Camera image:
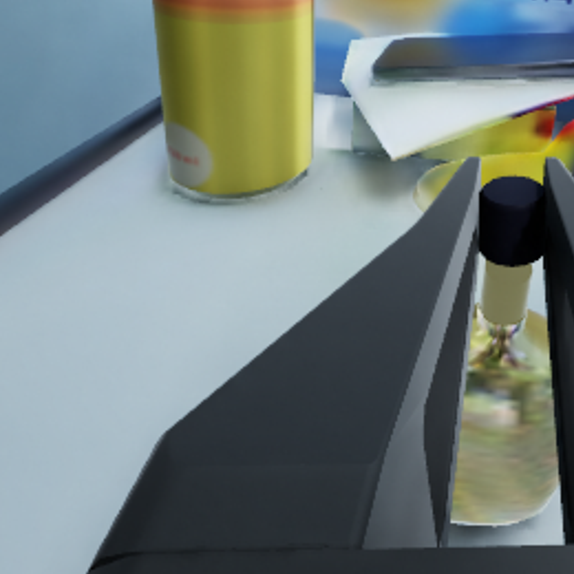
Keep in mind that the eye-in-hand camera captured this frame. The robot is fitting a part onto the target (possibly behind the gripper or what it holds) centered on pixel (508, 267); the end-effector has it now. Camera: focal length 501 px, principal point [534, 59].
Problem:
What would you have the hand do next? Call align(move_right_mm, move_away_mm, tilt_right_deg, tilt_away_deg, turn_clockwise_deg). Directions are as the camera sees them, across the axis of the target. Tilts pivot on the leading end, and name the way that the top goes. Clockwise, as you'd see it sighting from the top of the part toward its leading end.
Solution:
align(-0.2, 5.0, 6, -4, 0)
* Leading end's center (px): [512, 247]
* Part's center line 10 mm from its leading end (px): [513, 206]
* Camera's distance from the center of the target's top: 12.8 cm
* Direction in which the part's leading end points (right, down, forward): [-0.03, 0.97, 0.23]
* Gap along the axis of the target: 9.7 mm
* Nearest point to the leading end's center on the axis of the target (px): [513, 232]
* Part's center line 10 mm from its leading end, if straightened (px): [518, 208]
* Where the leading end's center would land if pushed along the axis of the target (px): [507, 282]
